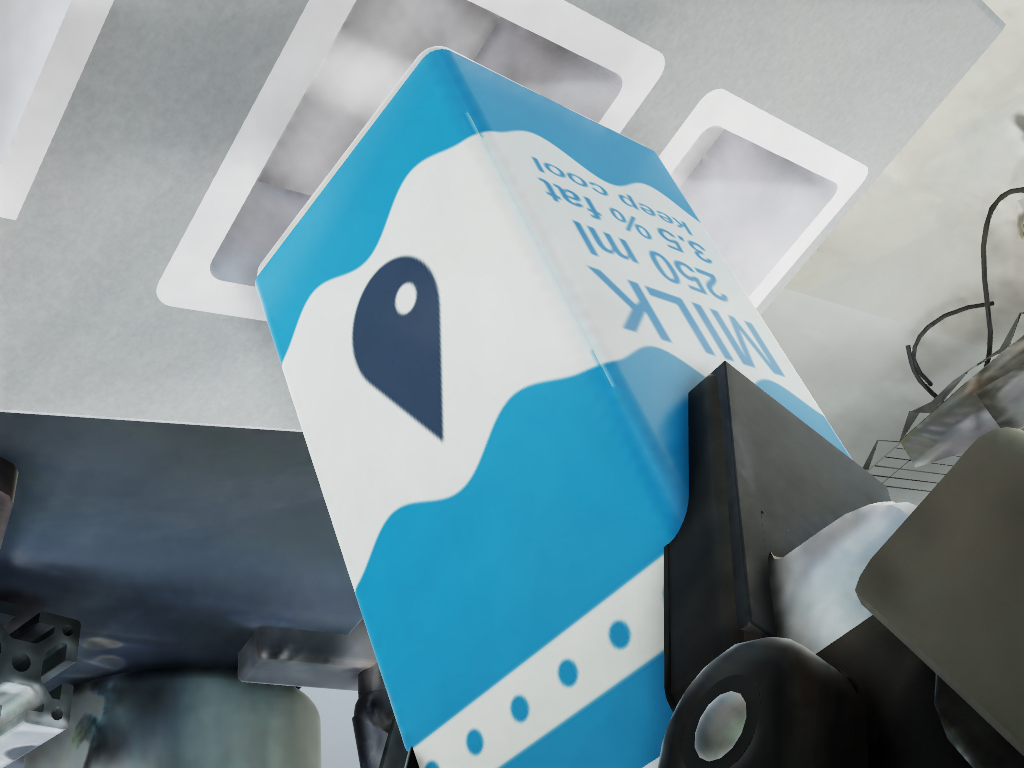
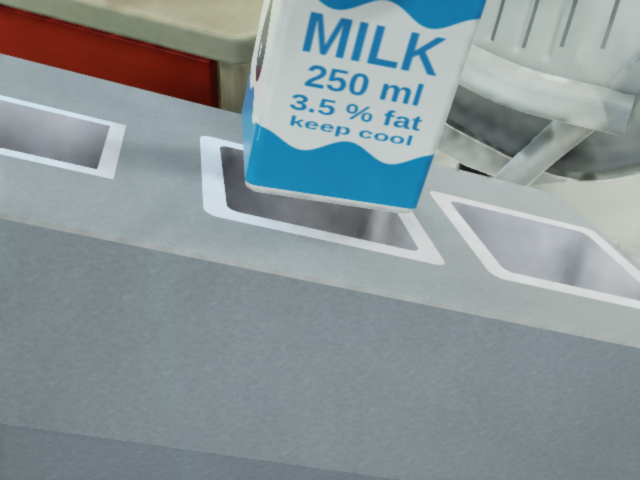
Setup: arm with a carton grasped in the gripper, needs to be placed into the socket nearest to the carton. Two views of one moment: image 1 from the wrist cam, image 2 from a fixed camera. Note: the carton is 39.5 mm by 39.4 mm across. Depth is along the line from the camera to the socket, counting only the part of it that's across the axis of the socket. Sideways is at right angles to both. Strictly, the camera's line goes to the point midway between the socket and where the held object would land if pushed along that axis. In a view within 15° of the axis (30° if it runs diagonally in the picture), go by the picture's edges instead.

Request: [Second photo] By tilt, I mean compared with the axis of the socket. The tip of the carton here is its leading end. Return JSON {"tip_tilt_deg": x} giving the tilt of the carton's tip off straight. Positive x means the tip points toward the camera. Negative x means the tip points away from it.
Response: {"tip_tilt_deg": -9.4}
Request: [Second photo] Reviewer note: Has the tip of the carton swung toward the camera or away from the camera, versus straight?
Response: The tip has swung 9.4° away from the camera.
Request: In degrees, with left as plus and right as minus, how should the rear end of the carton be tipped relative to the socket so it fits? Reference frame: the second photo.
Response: -2.5°
